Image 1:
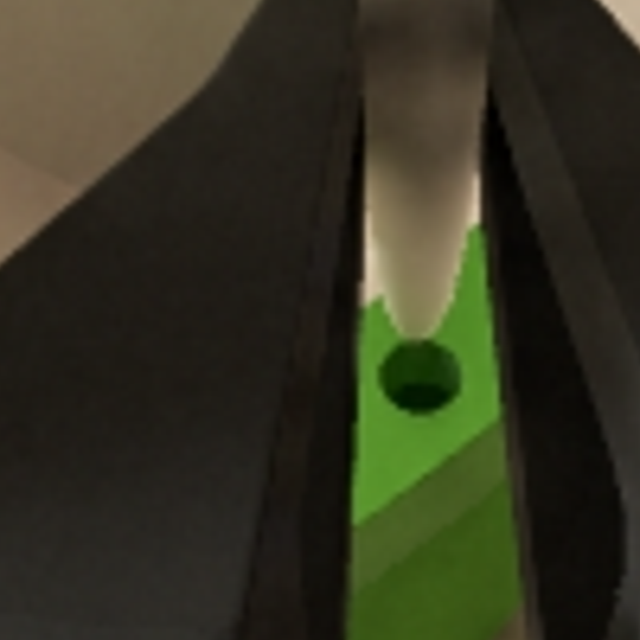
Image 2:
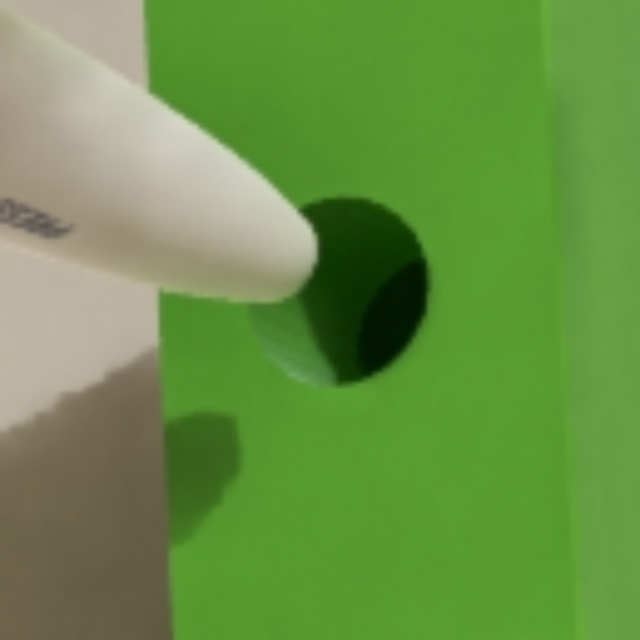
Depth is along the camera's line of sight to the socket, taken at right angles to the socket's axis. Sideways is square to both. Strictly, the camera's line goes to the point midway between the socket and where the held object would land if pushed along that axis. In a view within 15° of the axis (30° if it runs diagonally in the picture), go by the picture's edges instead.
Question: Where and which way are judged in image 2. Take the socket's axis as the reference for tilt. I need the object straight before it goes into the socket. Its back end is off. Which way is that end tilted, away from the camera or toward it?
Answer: Away from the camera.

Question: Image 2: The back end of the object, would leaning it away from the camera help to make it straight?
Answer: No

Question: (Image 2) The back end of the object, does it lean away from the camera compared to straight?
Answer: Yes

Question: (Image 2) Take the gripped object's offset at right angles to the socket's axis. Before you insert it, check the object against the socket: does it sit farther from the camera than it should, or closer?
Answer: Closer

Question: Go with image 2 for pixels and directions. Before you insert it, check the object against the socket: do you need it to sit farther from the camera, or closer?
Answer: Farther
